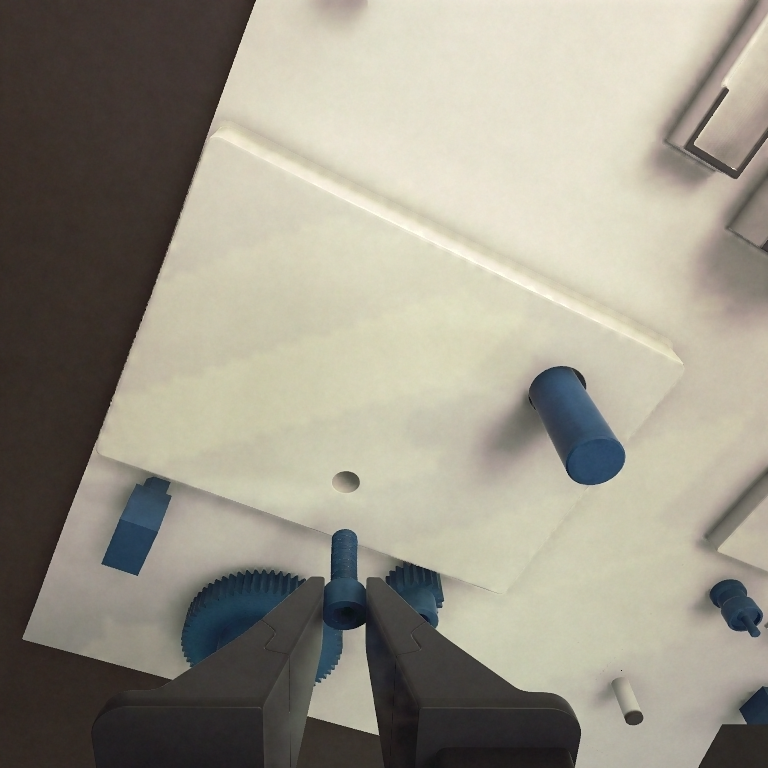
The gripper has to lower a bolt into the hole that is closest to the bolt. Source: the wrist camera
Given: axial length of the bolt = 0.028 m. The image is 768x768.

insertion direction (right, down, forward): [-0.05, -0.49, 0.87]
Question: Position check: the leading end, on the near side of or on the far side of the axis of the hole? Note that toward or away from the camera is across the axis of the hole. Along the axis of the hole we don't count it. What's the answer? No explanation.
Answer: far side
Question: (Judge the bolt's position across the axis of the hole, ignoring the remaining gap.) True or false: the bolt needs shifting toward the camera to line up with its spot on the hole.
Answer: True
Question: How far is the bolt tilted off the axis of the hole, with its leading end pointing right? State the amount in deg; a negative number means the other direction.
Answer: 0
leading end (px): (344, 538)
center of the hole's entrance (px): (345, 482)
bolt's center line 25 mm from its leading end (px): (344, 607)
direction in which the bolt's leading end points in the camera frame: [-0.05, -0.56, 0.83]
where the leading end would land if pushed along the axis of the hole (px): (345, 496)
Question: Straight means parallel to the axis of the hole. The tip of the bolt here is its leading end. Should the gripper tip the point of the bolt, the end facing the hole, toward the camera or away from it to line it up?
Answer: Away from it
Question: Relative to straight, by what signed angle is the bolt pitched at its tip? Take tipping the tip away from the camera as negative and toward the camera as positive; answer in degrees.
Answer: +4°
